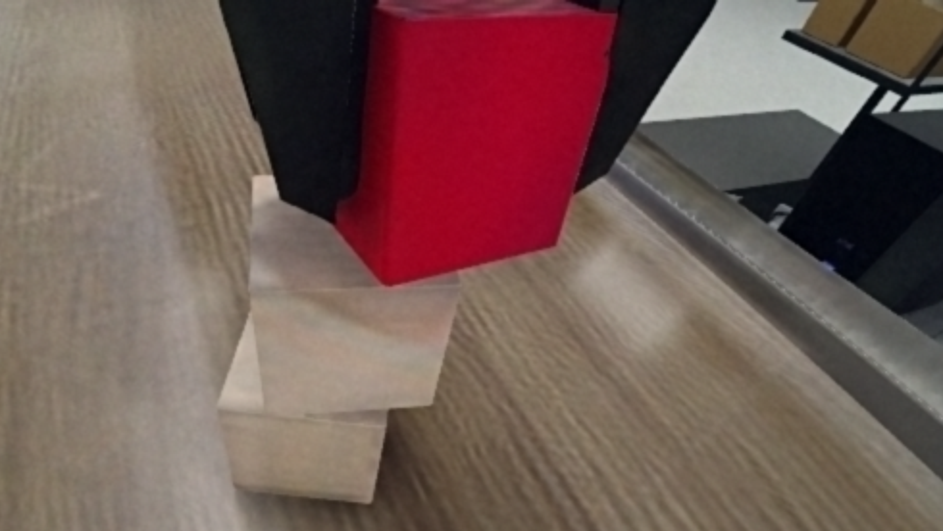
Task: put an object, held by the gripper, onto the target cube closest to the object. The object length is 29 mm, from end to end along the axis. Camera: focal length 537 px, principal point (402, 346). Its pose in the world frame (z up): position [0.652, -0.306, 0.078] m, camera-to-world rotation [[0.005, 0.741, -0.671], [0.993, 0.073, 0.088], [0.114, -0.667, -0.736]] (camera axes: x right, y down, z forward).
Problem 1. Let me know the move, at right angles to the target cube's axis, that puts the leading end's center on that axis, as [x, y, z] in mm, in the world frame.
[-0.7, -11.6, 0.0]
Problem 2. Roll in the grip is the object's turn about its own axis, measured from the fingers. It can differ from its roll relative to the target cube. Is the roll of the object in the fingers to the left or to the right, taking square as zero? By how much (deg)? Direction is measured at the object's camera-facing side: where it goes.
10 deg right
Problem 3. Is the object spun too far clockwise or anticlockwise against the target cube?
anticlockwise
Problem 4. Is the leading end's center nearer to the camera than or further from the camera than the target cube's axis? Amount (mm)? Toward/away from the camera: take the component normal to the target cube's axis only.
0.1 mm nearer
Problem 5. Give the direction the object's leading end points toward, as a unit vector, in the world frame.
[0.12, 0.05, -0.99]
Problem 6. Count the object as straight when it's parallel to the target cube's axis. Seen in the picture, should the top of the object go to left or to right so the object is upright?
right
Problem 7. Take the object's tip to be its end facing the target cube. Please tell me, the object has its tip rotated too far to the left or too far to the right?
Too far to the right.
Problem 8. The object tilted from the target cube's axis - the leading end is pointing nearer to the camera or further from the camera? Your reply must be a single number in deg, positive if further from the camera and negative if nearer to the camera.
-7
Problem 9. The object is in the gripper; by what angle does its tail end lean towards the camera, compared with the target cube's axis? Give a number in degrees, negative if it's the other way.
-7
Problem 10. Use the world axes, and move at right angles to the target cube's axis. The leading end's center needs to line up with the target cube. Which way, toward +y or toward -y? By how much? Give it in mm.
11.6 mm -y
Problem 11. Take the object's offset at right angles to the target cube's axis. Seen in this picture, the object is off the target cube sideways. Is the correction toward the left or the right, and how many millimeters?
Toward the left, 11.7 mm
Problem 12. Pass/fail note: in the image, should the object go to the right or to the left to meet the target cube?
To the left
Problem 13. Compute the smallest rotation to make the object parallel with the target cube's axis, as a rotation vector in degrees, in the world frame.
[-3, 7, 0]
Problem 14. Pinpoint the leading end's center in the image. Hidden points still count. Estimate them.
(426, 218)
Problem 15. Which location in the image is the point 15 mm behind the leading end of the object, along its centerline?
(437, 116)
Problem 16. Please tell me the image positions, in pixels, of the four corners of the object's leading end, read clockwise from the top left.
(304, 192), (455, 168), (560, 246), (384, 289)
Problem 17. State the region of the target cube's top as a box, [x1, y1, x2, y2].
[246, 171, 464, 290]
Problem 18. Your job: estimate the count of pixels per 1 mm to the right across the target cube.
6.5
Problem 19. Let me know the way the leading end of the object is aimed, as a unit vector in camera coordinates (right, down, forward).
[-0.07, 0.75, 0.66]
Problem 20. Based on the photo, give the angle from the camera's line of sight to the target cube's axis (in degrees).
55
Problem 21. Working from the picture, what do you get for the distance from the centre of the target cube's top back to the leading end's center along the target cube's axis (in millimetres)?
2.9
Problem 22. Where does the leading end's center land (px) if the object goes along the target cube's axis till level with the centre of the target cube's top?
(423, 233)
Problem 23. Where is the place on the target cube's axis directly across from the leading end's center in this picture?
(350, 208)
